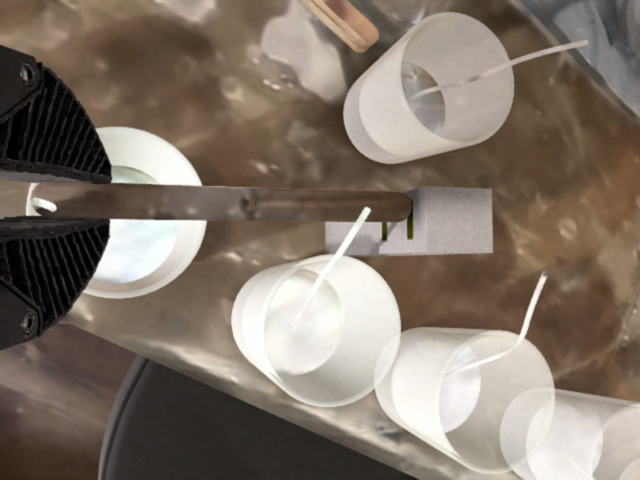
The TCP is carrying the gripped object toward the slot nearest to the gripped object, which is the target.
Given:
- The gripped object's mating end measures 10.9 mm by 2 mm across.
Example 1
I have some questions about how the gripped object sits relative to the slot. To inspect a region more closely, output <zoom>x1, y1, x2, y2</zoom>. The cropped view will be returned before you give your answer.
<zoom>310, 150, 460, 300</zoom>
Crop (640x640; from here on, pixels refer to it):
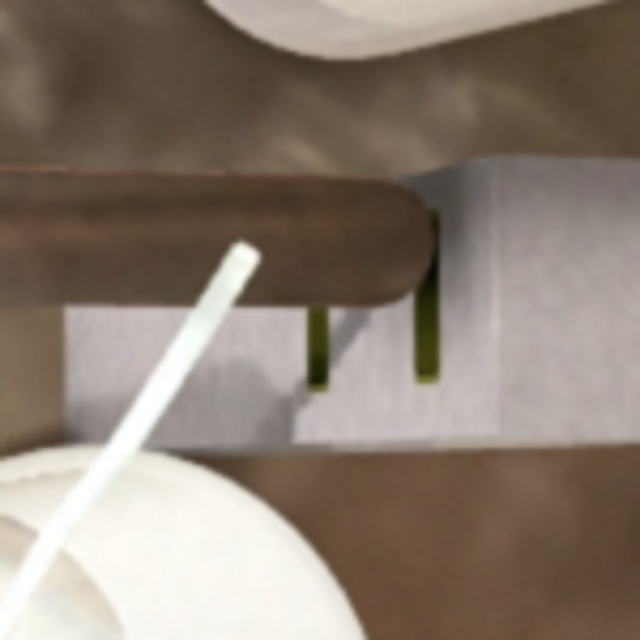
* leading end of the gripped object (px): (430, 243)
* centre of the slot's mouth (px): (426, 297)
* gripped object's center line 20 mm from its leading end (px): (212, 238)
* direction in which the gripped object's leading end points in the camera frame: [0.93, 0.00, 0.36]
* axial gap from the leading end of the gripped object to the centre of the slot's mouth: 1.4 mm
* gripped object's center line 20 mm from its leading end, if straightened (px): (209, 236)
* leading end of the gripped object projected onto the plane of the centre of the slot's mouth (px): (446, 243)
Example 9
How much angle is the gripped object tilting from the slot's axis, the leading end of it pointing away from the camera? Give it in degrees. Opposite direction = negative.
2
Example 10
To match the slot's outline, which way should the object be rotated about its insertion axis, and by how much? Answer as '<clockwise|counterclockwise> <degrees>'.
counterclockwise 7
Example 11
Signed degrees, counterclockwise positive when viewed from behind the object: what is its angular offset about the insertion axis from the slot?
-7
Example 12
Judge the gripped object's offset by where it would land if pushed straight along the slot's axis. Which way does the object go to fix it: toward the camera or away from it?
Away from the camera, 3.2 mm.
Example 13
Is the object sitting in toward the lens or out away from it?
in
